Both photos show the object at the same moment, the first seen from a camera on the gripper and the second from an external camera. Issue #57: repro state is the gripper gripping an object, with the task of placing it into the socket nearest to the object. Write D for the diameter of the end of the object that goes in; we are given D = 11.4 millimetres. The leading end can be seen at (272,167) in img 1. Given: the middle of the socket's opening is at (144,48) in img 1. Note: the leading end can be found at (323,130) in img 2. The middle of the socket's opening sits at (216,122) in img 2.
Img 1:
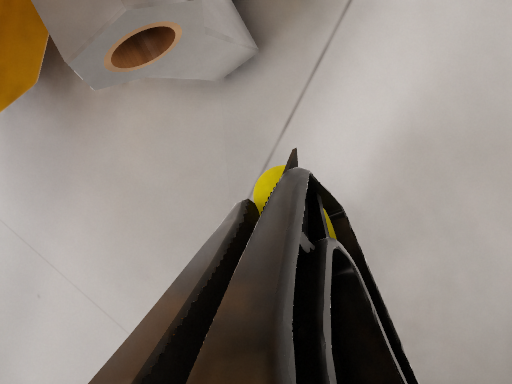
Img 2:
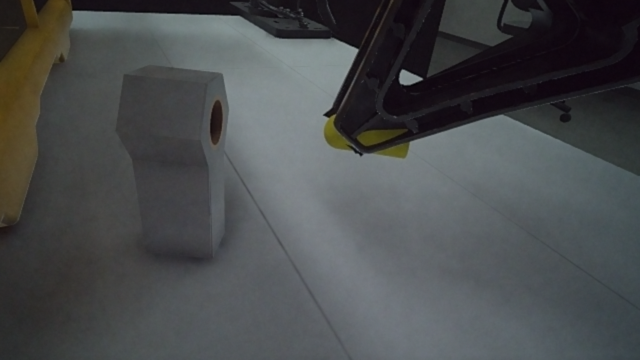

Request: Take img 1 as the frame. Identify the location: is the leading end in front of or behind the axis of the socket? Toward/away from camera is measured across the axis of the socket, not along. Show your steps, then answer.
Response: Img 1: leading end at (272,167), socket at (144,48)
Img 2: leading end at (323,130), socket at (216,122)
Let g be the gap along the axis, d the offset away from img 1's camera, and s the offset to the right in img 1
s ≈ 9.4 mm
In img 1 it looks 25.6 mm out along the axis: 0.92 g + 0.4 d - 0.03 s = 25.6
In img 2 it looks -1.2 mm across the axis (down is positive): 1.0 d + 0.1 s = -1.2
Solving: g = 29.1 mm, d = -2.1 mm
So: In front
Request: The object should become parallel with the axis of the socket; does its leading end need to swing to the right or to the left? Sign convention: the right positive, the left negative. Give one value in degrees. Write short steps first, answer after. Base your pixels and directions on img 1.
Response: Leading end at (272,167)
10 mm back along its center line: (295,222)
If it were straight, that would be at (301,219)
The difference has a component of 6.1 px to the left
At about 5.94 px/mm, that's 6.1 / 5.94 = 1.0 mm
Its back end leans asin(1.0 / 10) = 6° that way, so its leading end points to the right
So: -6
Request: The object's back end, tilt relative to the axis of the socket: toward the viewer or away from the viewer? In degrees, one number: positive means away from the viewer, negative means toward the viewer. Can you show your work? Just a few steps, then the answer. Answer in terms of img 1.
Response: Leading end at (272,167)
10 mm back along its center line: (295,222)
If it were straight, that would be at (301,219)
The difference has a component of 0.1 px toward the viewer
At about 0.66 px/mm, that's 0.1 / 0.66 = 0.2 mm
Its back end leans asin(0.2 / 10) = 1° that way, so its leading end points away from the viewer
So: -1
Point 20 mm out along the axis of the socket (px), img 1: (199,148)
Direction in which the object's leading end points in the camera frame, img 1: [-0.39, -0.92, 0.03]
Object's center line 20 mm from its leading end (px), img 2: (391,135)
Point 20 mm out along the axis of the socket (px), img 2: (290,130)
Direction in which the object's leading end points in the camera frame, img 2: [-0.99, -0.09, 0.08]
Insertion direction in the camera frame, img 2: [-0.99, -0.11, -0.02]
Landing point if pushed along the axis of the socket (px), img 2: (225,119)
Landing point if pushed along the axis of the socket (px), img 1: (189,17)
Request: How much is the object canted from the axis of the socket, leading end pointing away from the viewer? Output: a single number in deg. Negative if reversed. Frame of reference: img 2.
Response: +6
